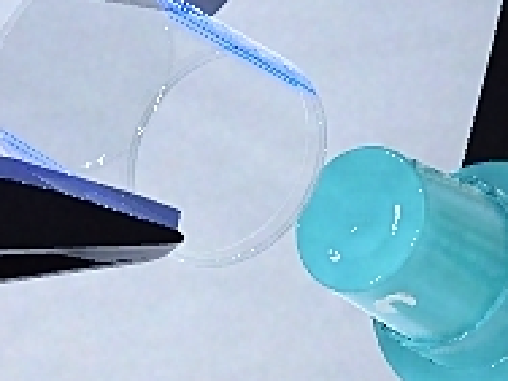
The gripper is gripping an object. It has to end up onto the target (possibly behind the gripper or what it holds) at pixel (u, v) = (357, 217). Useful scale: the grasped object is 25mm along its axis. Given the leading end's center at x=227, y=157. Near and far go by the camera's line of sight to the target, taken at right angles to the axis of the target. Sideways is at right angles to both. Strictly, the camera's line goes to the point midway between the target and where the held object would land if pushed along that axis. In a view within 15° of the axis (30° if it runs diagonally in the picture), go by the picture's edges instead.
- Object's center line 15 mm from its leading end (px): x=138, y=105
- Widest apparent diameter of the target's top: 154 px
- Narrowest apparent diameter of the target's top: 122 px
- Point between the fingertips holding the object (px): x=196, y=116
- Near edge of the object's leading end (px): x=309, y=202
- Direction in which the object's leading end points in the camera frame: [0.46, 0.27, 0.85]
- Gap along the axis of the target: 24.8 mm
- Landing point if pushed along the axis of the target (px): x=373, y=236
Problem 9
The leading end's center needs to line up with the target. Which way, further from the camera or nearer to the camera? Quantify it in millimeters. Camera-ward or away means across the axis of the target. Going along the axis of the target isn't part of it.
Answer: Further, 2.8 mm
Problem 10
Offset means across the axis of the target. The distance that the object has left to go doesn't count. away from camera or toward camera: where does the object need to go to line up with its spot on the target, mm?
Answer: away from camera, 2.8 mm
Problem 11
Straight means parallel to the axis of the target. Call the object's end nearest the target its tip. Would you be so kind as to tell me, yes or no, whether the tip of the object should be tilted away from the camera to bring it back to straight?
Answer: No
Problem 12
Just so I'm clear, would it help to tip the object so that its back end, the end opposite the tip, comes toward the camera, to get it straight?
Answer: No
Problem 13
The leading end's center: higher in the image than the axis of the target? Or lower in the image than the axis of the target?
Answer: Lower
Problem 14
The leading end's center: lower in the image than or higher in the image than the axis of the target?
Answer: Lower
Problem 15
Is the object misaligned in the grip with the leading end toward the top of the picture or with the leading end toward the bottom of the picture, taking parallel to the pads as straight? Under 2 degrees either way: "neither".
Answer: neither
